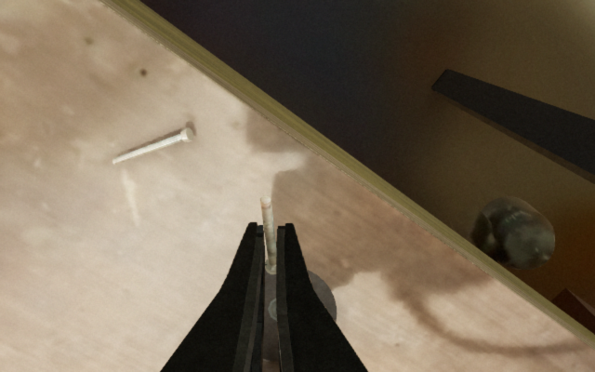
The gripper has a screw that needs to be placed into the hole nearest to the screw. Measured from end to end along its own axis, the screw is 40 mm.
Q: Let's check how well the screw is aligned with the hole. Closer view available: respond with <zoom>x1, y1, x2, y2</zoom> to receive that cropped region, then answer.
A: <zoom>210, 210, 350, 350</zoom>
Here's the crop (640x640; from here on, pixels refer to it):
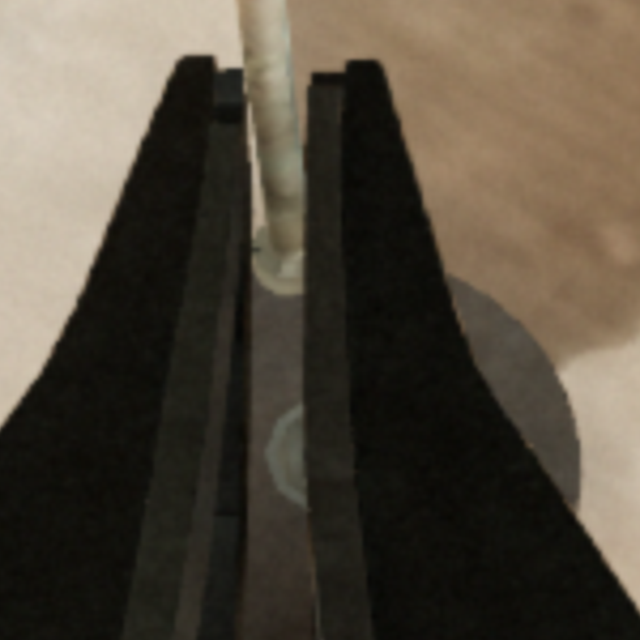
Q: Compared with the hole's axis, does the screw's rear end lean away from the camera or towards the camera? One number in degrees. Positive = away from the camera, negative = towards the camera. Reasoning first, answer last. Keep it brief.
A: Leading end at [292, 264]
30 mm back along its center line: [265, 42]
If it were straight, that would be at [274, 29]
The difference has a component of 11.6 px towards the camera
At about 10.47 px/mm, that's 11.6 / 10.47 = 1.1 mm
Its rear end leans asin(1.1 / 30) = 2° that way, so its leading end points away from the camera
Answer: -2
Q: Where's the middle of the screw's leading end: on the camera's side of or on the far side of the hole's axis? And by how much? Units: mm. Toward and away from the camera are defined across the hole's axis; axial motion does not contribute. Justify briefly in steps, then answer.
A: Leading end at [292, 264], hole at [334, 453]
Gap along the axis ≈ 21.0 mm
Pushed straight in, it lands at [302, 395]
Its miss has a component of 60.0 px away from the camera
Scale that way ≈ 9.98 px/mm
Offset = 60.0 / 9.98 = 6.0 mm
Answer: 6.0 mm to the far side
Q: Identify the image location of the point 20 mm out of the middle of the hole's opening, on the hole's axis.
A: [327, 330]
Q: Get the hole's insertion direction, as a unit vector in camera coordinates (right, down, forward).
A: [0.00, 0.70, 0.71]
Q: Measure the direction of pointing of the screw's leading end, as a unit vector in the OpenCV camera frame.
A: [0.03, 0.67, 0.74]
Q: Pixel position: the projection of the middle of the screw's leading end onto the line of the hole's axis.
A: [326, 323]
